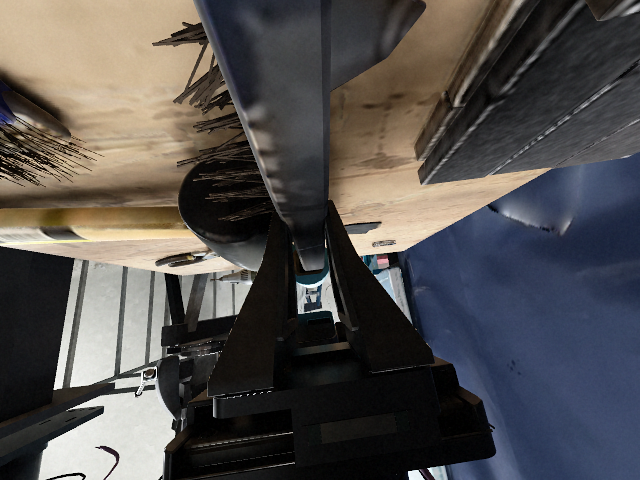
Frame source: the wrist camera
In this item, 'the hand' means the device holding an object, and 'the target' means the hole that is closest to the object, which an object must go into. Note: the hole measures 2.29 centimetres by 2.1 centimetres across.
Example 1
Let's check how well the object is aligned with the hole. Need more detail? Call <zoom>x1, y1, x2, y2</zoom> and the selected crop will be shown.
<zoom>260, 200, 360, 300</zoom>
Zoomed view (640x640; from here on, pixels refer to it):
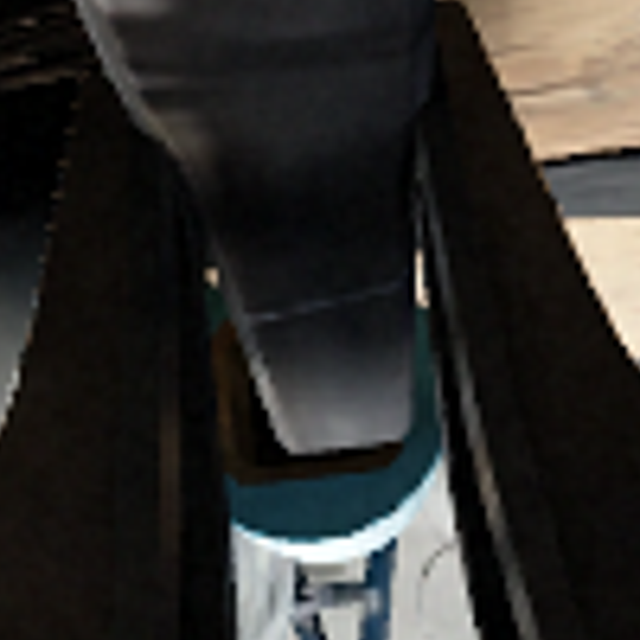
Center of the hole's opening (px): (305, 392)
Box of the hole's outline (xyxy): [223, 316, 388, 471]
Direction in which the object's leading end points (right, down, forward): [0.02, 0.35, 0.94]
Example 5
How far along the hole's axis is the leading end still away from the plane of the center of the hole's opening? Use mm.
Can't tell exactly when looking along the axis: roughly 0 to 22 mm. A look from the side would settle it.
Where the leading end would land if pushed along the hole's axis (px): (341, 395)
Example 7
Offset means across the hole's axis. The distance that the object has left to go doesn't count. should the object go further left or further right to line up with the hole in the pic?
further left
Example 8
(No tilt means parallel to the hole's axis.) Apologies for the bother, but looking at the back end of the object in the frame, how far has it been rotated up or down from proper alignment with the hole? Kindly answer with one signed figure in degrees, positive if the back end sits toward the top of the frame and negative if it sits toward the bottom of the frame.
+6°
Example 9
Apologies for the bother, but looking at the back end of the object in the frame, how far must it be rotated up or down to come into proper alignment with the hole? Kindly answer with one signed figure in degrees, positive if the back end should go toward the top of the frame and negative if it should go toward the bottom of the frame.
-6°
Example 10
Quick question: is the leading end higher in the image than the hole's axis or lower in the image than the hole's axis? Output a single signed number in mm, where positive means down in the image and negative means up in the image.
1
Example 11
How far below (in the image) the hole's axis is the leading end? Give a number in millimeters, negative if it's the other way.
1
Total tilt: 6°
